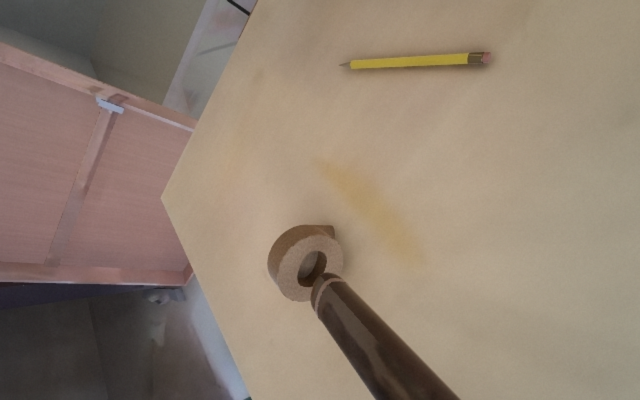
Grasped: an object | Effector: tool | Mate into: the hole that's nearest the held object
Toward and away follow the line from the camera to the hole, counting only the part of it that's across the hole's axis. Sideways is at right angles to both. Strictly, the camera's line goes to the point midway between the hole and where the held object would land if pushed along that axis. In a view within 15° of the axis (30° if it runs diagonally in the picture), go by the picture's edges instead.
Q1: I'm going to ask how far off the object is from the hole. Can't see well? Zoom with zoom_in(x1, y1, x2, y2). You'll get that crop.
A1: zoom_in(260, 160, 500, 400)
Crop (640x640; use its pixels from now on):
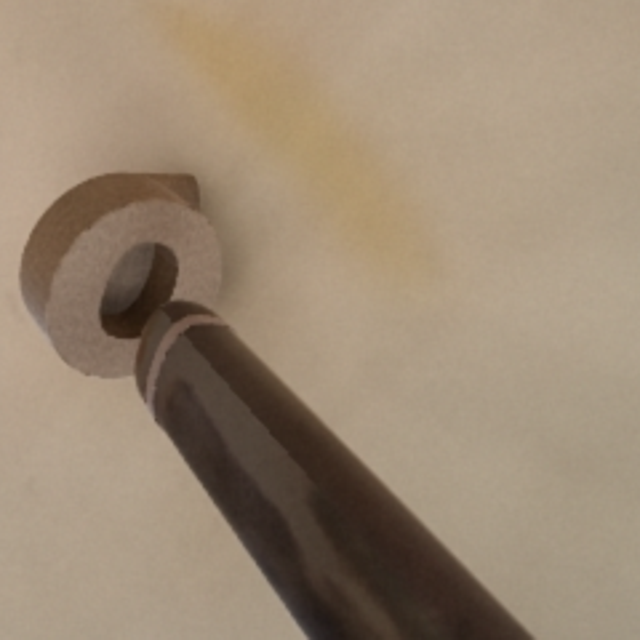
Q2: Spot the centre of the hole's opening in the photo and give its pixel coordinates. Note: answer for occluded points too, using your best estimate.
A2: [139, 291]
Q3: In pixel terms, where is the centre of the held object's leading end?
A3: [170, 345]
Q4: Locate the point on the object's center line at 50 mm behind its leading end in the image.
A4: [254, 446]
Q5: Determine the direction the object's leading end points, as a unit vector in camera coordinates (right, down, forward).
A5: [-0.37, -0.19, 0.91]
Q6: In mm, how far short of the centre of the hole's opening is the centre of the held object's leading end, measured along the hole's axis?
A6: 25.9 mm
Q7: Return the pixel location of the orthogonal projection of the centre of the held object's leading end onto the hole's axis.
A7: [181, 334]
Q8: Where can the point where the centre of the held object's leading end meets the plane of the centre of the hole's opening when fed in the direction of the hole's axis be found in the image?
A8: [129, 301]
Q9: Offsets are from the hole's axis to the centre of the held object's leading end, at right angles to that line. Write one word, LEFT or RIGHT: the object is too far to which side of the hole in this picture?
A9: LEFT
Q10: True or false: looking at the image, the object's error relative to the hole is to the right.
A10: False
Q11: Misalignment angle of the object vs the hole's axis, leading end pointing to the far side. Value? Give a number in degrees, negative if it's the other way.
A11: 9
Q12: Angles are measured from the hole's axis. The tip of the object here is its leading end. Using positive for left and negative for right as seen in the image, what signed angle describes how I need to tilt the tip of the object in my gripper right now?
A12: 2°
